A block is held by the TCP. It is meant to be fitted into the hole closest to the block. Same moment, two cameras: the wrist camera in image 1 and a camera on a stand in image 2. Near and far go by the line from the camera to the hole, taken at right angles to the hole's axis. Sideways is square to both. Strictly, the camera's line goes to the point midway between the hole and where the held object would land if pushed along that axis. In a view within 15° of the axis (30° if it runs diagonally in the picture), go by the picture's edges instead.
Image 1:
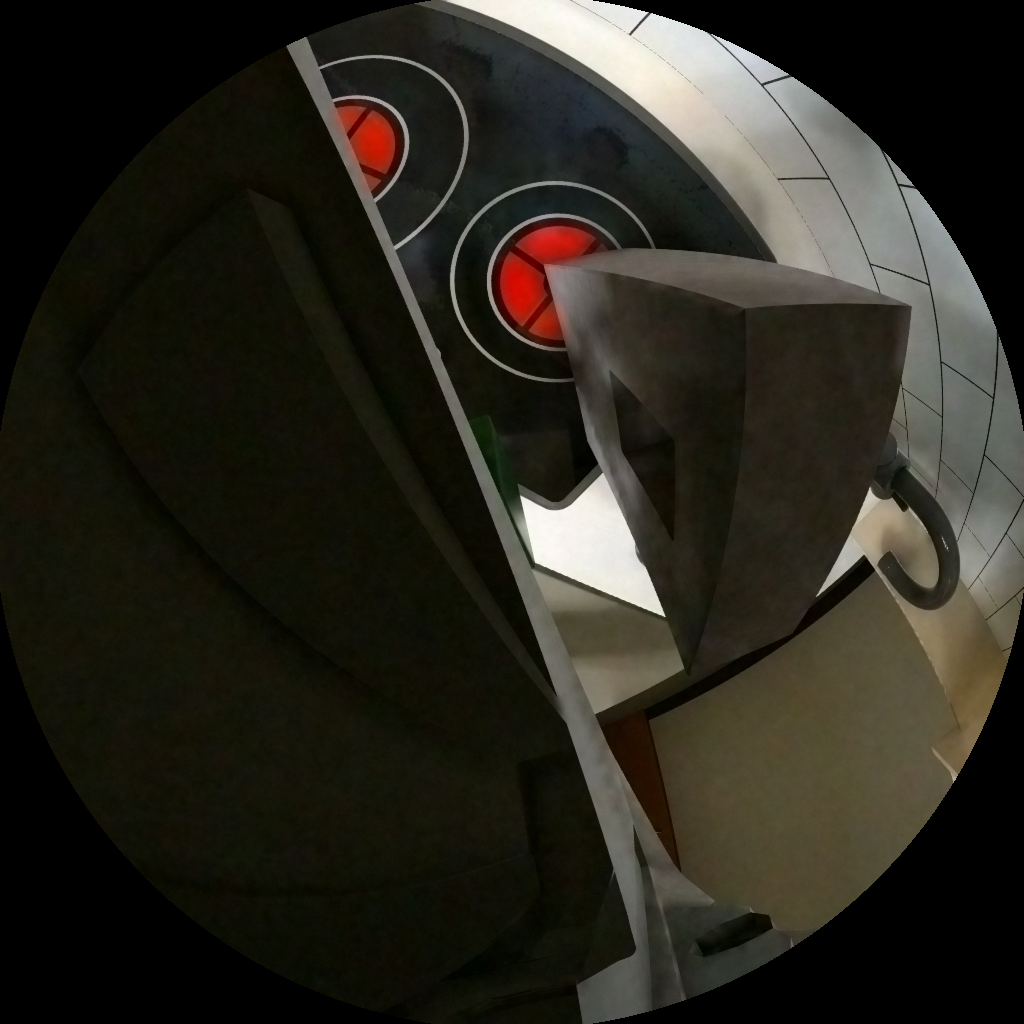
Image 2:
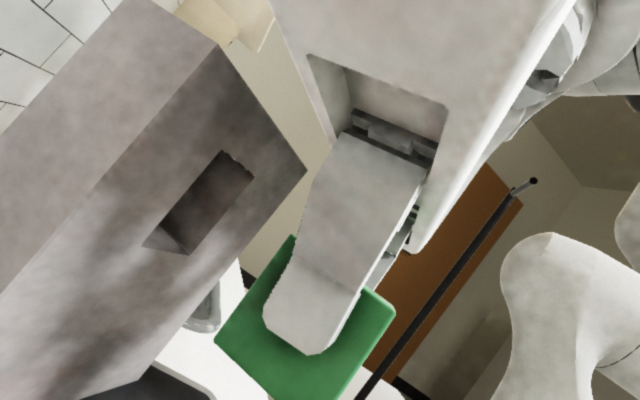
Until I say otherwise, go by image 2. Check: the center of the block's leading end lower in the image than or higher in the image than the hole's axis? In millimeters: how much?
5.3 mm lower
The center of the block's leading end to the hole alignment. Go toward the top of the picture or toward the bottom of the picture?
up
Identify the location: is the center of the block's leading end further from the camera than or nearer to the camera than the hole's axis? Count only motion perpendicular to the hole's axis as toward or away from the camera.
further
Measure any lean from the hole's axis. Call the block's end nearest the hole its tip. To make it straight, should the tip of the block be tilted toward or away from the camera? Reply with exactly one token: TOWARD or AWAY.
AWAY
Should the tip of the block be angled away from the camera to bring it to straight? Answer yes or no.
yes
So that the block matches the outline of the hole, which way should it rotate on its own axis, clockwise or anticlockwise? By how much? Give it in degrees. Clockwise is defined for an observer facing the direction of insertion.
0 degrees
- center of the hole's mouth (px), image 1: (641, 447)
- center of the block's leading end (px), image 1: (510, 484)
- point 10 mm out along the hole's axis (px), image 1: (601, 458)
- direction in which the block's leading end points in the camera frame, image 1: [0.94, -0.32, -0.12]
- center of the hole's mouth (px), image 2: (204, 207)
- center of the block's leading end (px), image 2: (265, 285)
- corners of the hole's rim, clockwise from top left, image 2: (222, 148), (255, 176), (189, 255), (139, 246)
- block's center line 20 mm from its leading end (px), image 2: (314, 325)
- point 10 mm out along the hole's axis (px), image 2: (223, 224)
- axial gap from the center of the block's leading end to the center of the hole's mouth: 33.2 mm
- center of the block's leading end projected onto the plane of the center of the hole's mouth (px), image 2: (199, 224)
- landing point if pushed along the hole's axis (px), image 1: (633, 449)
